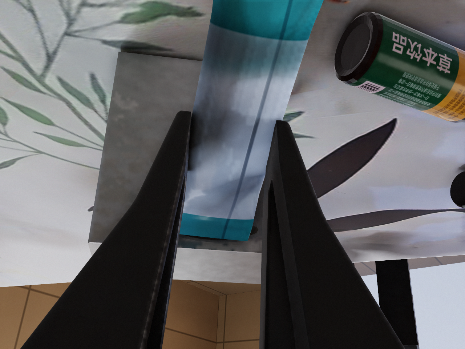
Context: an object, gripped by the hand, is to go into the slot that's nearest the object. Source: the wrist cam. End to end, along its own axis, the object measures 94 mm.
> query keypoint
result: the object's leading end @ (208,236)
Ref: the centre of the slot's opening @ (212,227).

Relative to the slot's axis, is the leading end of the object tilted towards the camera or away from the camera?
Towards
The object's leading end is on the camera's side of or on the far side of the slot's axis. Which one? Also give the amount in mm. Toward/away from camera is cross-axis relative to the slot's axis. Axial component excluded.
4.1 mm to the camera's side
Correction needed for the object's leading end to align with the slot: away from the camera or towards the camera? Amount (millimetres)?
4.1 mm away
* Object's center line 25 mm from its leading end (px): (223,178)
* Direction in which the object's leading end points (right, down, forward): [-0.20, 0.74, 0.64]
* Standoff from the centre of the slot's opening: 1.9 mm
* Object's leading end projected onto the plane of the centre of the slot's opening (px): (207,238)
